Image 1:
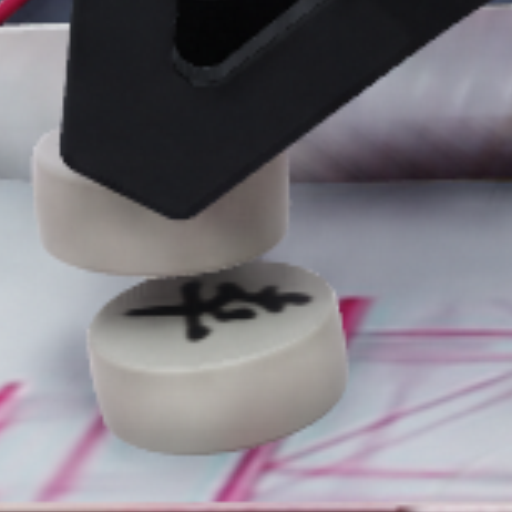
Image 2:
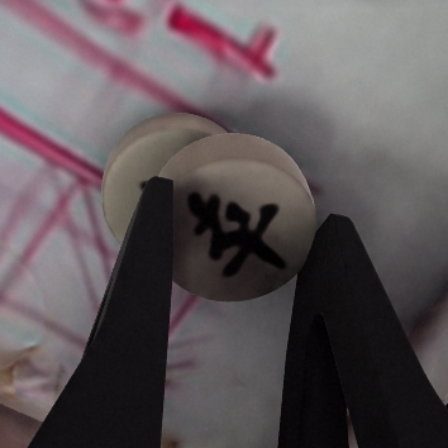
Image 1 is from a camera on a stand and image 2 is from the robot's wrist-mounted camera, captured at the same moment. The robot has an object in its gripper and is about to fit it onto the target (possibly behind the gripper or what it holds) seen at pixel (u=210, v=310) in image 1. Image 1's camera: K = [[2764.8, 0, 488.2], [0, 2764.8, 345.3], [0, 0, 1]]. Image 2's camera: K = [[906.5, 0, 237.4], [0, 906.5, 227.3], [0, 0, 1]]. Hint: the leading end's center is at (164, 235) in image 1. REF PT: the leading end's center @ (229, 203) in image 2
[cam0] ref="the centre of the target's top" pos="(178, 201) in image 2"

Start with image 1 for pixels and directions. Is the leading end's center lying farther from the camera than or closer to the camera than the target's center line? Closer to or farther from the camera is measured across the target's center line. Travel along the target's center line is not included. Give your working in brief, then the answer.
Image 1: leading end at (164, 235), target at (210, 310)
Image 2: leading end at (229, 203), target at (178, 201)
Let g be the gap along the axis, d the offset away from image 1's camera, and s the offset to the right in image 1
s ≈ -3.4 mm
In image 1 it looks 8.6 mm out along the axis: 0.91 g + 0.41 d = 8.6
In image 2 it looks 8.4 mm across the axis (right is positive): 0.97 d - 0.24 s = 8.4
Solving: g = 5.9 mm, d = 7.8 mm
=> farther

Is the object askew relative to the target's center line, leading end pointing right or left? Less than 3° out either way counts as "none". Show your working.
Leading end at (164, 235)
10 mm back along its center line: (159, 145)
If it were straight, that would be at (148, 148)
The difference has a component of 11.0 px right
At about 9.64 px/mm, that's 11.0 / 9.64 = 1.1 mm
Its back end leans asin(1.1 / 10) = 6° that way, so its leading end points left
=> left

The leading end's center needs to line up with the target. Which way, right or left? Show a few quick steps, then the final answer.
Leading end at (164, 235), target at (210, 310)
Gap along the axis ≈ 5.9 mm
Pushed straight on, it lands at (173, 286)
Its miss has a component of 32.0 px left
Scale that way ≈ 9.52 px/mm
Offset = 32.0 / 9.52 = 3.4 mm
=> right

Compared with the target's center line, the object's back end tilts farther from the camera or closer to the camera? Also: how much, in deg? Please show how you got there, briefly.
Leading end at (164, 235)
10 mm back along its center line: (159, 145)
If it were straight, that would be at (148, 148)
The difference has a component of 1.5 px farther from the camera
At about 3.4 px/mm, that's 1.5 / 3.4 = 0.4 mm
Its back end leans asin(0.4 / 10) = 2° that way, so its leading end points closer to the camera
=> 2° farther
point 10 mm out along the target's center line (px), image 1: (195, 222)
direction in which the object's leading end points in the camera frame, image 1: [0.01, 0.92, 0.38]
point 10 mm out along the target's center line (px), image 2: (180, 224)
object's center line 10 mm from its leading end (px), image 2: (235, 234)
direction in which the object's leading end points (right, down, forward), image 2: [-0.11, -0.50, 0.86]
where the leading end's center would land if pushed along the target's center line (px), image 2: (226, 190)
